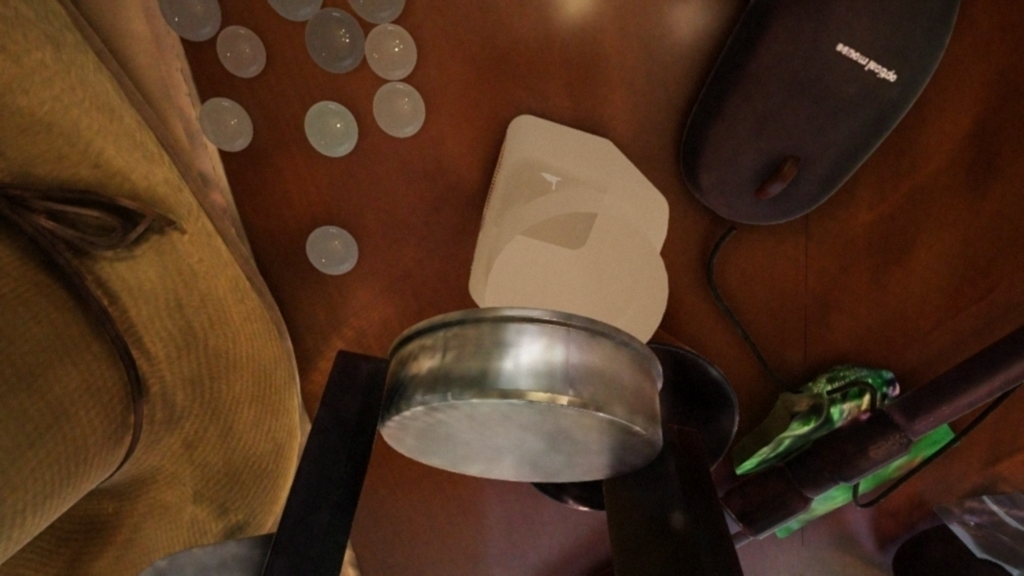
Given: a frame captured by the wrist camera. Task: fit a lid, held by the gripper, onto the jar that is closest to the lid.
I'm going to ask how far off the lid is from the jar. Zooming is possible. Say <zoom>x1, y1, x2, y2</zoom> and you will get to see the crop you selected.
<zoom>210, 110, 650, 550</zoom>
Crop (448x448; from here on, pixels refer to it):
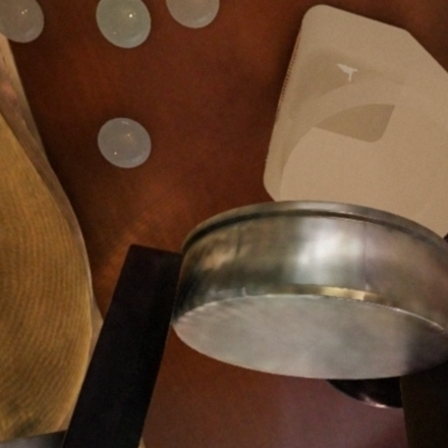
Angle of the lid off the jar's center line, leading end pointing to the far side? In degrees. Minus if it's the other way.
-30
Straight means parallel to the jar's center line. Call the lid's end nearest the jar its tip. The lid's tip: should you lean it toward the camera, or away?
away
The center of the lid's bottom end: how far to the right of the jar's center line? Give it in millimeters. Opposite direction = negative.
-11.2
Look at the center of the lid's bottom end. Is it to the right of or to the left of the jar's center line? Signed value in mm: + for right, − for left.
-11.2
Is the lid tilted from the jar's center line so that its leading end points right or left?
right
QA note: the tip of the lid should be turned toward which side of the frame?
Left
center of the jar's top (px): (372, 193)
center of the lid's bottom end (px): (318, 270)
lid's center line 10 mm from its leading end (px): (314, 332)
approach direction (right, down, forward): [0.01, -0.45, 0.90]
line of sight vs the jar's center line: 28°
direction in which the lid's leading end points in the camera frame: [0.08, -0.84, 0.54]
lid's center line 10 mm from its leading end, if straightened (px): (318, 312)
